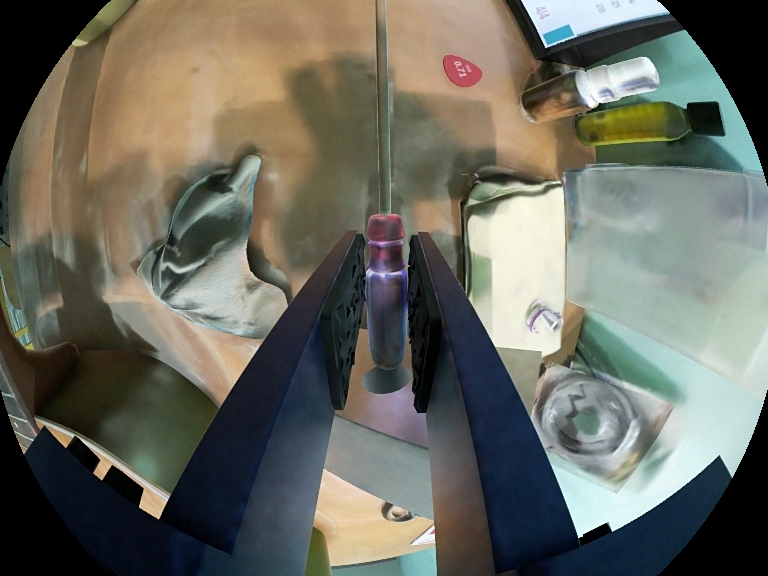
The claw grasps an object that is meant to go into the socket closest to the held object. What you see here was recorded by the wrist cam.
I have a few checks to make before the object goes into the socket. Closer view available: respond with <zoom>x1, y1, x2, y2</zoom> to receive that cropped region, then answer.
<zoom>280, 220, 510, 450</zoom>
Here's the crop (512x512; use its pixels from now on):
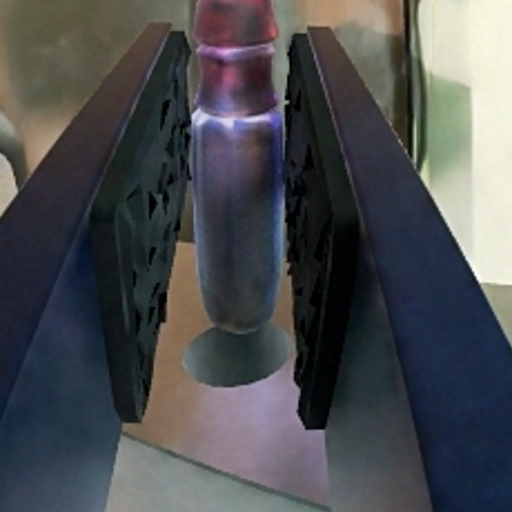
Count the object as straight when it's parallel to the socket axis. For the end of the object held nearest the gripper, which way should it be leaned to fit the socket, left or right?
left
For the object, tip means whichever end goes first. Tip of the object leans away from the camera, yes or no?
Yes
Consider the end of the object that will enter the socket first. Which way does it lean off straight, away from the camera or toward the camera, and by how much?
Away from the camera, 3.4°
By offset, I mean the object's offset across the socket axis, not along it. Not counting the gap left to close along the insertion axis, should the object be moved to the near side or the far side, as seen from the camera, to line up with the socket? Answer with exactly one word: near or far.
near
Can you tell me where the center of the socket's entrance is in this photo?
[236, 351]
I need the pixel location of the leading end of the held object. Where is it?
[240, 316]
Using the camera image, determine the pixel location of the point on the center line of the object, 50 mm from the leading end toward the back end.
[235, 35]
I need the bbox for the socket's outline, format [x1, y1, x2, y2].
[182, 319, 292, 387]
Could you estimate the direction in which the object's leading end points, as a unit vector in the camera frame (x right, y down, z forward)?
[0.02, 0.94, 0.35]
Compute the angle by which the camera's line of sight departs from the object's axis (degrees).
53.9 degrees
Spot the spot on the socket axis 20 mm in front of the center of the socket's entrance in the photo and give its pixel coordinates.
[217, 256]
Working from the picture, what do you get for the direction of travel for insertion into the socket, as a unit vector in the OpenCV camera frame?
[0.17, 0.94, 0.31]
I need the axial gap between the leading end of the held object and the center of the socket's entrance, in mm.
5.9 mm
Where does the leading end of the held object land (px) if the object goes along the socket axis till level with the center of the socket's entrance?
[245, 341]
